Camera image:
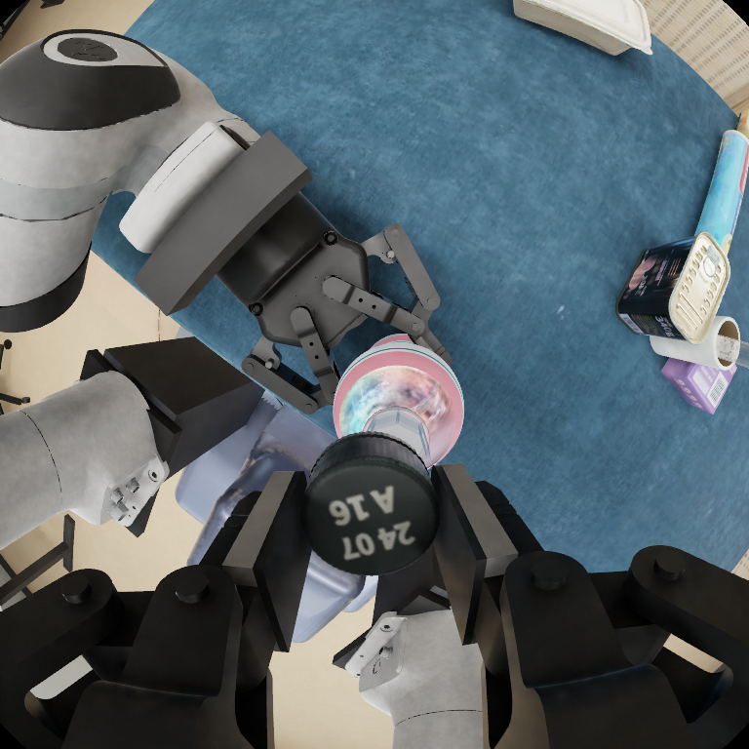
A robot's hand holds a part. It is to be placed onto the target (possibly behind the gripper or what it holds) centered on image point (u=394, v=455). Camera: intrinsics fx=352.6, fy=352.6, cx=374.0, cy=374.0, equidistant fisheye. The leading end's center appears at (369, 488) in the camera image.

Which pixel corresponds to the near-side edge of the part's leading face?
(378, 431)

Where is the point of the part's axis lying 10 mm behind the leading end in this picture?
(369, 505)

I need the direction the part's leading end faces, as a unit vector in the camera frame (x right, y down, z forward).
[-0.02, -0.10, 0.99]

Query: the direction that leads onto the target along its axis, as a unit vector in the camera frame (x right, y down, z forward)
[0.10, -0.16, 0.98]

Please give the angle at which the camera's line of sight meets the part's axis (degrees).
25

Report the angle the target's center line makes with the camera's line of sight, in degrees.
23

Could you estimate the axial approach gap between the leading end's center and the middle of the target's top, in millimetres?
34

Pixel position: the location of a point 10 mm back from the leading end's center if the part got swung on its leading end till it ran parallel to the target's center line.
(365, 508)

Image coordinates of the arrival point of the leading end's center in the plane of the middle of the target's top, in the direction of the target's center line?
(380, 442)

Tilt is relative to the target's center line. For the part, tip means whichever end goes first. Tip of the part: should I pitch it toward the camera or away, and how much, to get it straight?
Toward, 4°

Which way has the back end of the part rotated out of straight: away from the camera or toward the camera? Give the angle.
Toward the camera, 4°

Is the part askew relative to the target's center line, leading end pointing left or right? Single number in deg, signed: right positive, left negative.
-6

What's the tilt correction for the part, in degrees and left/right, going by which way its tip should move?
6° right

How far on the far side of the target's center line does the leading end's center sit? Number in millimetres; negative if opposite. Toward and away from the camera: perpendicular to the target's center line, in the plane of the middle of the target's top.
-4

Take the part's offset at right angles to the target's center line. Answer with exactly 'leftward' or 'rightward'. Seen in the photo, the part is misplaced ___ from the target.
leftward

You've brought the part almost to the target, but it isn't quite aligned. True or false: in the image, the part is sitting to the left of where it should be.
True

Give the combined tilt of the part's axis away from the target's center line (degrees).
7
